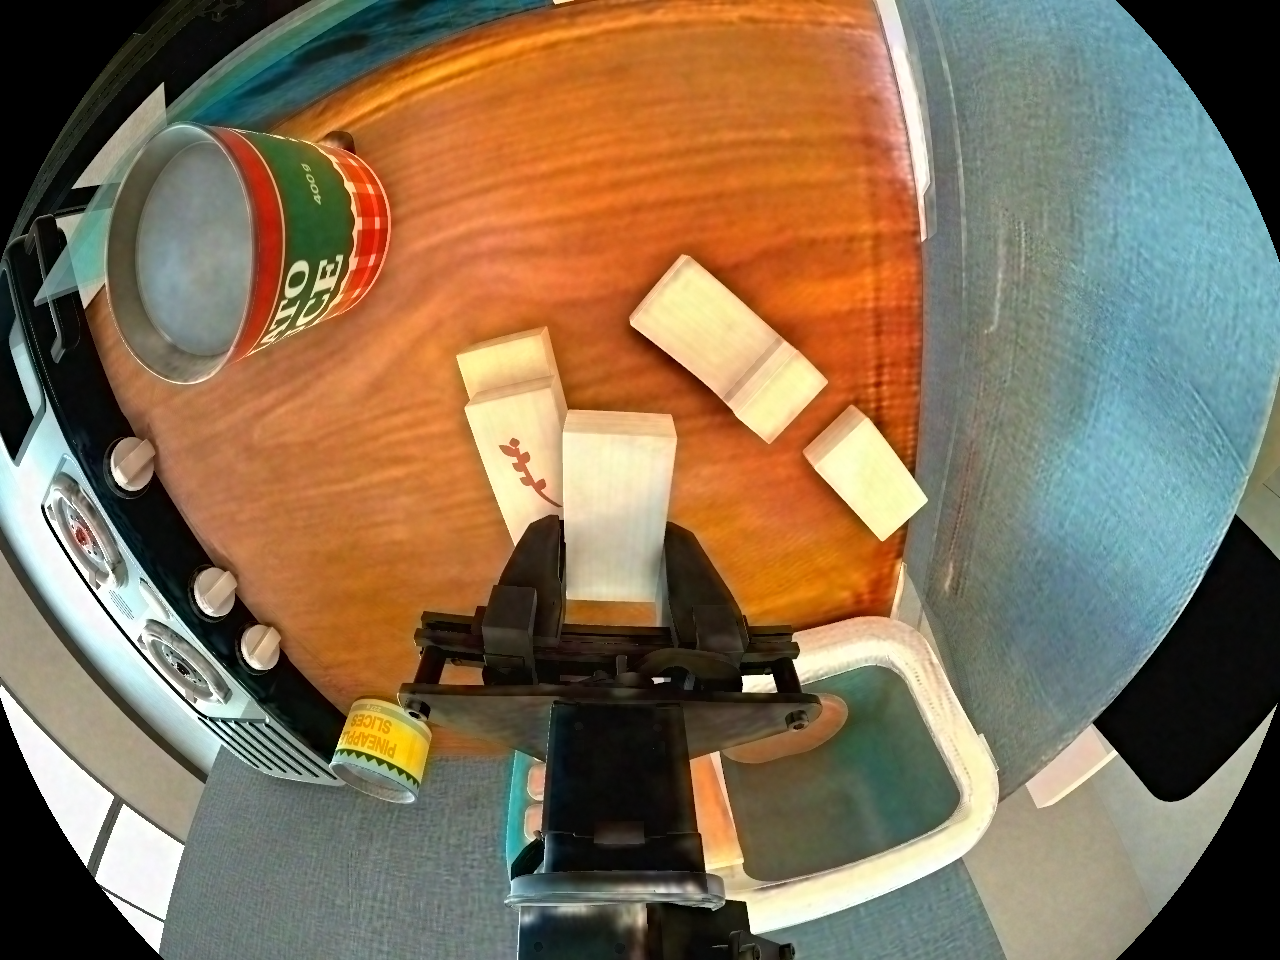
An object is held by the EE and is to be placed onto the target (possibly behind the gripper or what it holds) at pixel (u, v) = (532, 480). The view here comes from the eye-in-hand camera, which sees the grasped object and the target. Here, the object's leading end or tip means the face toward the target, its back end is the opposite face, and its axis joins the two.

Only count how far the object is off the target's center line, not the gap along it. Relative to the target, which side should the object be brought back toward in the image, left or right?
Left

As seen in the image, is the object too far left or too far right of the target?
Too far right

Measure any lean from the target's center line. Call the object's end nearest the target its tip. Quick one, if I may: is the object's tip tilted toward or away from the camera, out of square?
Toward

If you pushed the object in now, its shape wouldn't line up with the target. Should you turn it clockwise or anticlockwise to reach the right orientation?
Turn it anticlockwise.

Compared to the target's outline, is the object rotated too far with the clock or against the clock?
with

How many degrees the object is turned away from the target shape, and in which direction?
13.9° clockwise
